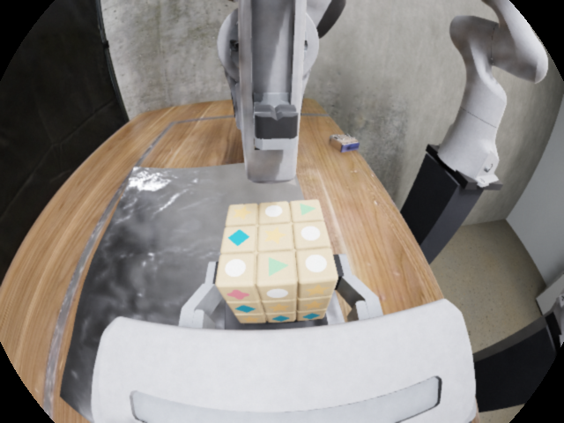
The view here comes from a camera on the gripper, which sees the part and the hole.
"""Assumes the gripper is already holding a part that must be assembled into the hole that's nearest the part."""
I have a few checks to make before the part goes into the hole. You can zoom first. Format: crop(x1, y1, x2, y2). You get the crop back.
crop(190, 190, 410, 410)
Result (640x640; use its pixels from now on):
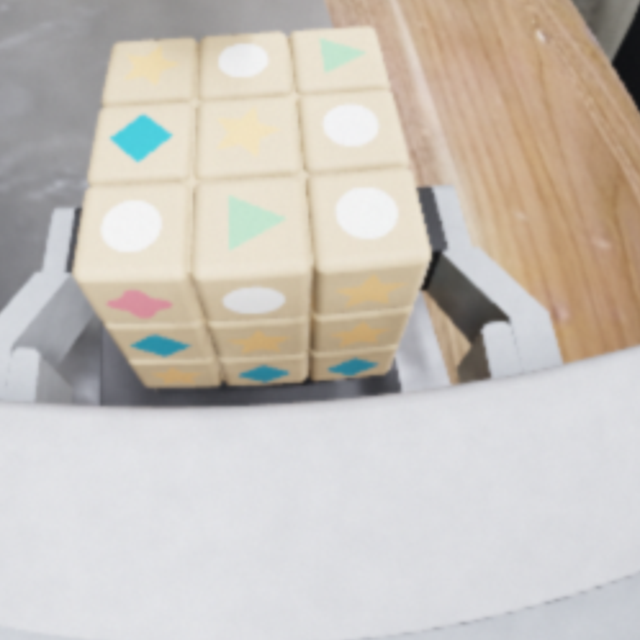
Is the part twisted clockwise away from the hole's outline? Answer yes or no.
Yes
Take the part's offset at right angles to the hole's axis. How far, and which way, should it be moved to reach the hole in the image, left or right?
2.9 mm left
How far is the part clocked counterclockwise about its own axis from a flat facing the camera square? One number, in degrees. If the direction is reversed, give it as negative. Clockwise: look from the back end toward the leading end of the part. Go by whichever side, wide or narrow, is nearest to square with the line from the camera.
-3
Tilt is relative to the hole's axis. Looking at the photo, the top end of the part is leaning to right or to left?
left
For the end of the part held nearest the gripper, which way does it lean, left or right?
left
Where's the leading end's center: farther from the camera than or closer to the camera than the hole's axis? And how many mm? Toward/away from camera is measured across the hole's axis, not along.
10.9 mm closer
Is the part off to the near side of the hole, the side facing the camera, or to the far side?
near
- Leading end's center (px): [260, 279]
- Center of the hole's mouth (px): [249, 297]
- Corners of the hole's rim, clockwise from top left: [152, 221], [331, 209], [362, 378], [153, 394]
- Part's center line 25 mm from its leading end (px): [255, 226]
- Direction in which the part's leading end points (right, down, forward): [0.04, 0.74, 0.68]
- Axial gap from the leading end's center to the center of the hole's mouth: 34.7 mm
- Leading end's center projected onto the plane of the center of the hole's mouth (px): [258, 330]
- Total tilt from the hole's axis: 4°
